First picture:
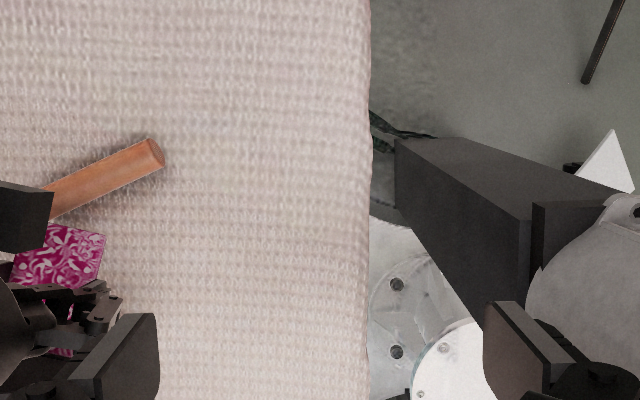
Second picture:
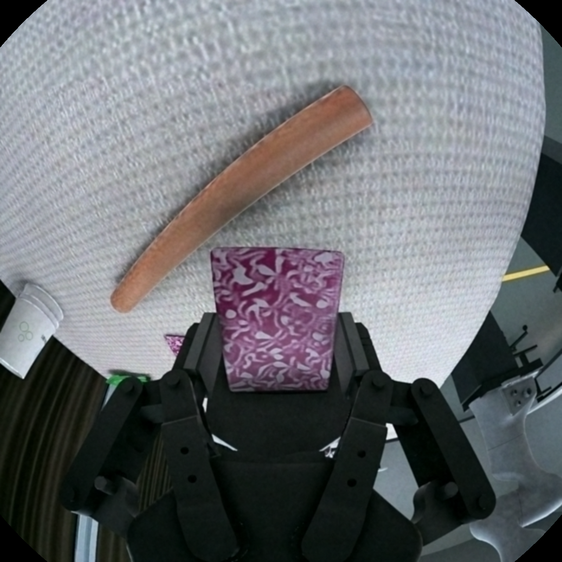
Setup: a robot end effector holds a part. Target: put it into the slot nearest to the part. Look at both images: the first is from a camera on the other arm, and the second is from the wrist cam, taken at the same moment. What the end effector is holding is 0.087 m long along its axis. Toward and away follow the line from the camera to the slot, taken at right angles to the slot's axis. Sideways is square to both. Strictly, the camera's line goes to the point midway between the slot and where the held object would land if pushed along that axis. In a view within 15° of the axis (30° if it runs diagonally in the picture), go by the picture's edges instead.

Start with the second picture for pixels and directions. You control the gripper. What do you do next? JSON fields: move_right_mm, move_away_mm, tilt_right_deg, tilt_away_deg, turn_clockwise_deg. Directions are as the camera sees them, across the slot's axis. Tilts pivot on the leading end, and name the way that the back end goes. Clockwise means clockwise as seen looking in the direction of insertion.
{"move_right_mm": -0.4, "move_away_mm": 0.6, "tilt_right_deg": 2, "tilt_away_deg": -20, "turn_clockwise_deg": 0}
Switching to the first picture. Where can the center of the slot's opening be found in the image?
[33, 353]
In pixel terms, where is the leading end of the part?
[33, 351]
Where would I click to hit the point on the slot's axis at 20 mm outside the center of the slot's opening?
[37, 326]
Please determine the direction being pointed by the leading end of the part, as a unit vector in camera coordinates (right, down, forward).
[-0.19, 0.97, -0.16]
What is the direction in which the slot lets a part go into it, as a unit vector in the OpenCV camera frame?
[-0.25, 0.95, 0.19]
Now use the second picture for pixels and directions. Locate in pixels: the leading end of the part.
[279, 391]
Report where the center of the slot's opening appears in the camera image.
[278, 391]
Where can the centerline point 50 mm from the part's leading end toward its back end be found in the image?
[276, 321]
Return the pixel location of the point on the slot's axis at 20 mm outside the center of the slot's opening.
[279, 378]
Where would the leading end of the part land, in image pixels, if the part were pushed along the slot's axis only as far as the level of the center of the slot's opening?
[279, 392]
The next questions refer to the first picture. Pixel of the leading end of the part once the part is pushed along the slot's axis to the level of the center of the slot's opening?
[33, 353]
